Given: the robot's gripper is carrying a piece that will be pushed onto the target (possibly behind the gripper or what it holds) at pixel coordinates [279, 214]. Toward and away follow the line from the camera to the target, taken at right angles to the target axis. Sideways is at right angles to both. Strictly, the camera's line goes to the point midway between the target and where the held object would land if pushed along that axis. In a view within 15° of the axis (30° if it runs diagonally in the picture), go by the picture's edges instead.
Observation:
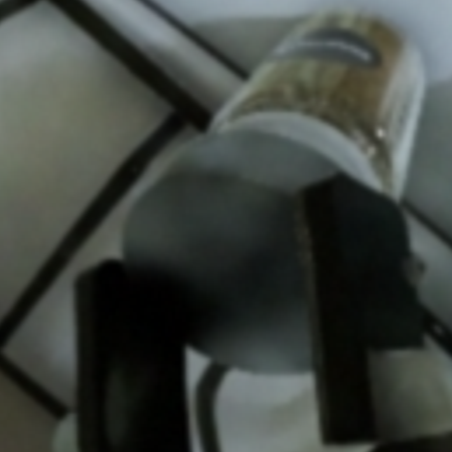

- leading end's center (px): [265, 236]
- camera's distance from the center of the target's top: 14.3 cm
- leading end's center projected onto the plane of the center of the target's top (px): [278, 213]
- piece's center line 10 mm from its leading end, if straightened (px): [250, 265]
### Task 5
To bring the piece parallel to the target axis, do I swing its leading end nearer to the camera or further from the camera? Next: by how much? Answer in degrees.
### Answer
9 degrees further
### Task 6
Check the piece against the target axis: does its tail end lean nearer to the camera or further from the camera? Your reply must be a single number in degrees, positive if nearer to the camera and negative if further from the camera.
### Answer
-9
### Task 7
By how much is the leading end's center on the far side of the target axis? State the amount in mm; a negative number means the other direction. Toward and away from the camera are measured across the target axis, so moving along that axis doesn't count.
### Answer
0
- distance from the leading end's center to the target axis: 0 mm
